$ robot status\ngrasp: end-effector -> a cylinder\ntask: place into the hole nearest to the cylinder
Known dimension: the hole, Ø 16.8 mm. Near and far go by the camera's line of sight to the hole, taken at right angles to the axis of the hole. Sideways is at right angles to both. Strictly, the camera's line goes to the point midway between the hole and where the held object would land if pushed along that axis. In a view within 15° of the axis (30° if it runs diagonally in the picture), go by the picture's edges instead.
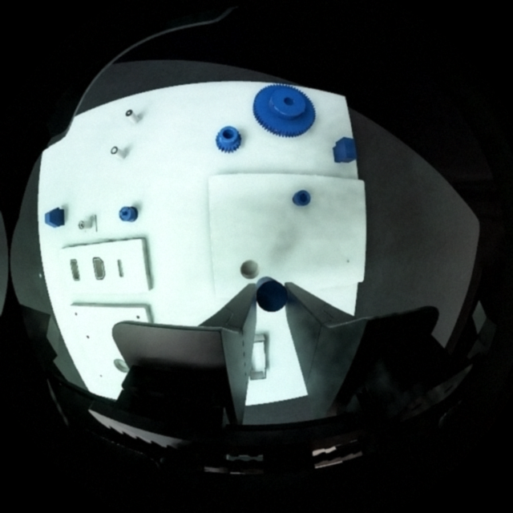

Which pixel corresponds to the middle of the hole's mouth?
[250, 269]
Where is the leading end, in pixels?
[266, 287]
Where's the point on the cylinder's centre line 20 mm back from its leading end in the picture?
[268, 290]
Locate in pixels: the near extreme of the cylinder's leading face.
[261, 277]
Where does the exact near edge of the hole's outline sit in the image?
[245, 261]
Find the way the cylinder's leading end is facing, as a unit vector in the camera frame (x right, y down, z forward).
[-0.01, 0.06, 1.00]
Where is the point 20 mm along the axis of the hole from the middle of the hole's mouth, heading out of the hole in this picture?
[253, 275]
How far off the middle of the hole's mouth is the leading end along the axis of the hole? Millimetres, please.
Can't tell exactly from nearly end-on: probably 20 to 38 mm. A look from the side would help.
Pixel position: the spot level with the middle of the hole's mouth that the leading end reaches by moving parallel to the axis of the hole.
[260, 278]
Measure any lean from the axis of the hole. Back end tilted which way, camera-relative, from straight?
Toward the camera.
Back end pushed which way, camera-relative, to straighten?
Away from the camera.
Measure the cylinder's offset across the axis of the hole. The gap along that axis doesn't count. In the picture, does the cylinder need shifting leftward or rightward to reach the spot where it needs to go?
It needs shifting leftward.
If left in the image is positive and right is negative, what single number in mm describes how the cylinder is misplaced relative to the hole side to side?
-4.4 mm
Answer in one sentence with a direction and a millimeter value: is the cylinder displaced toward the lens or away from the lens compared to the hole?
It is displaced 11.2 mm away from the lens.
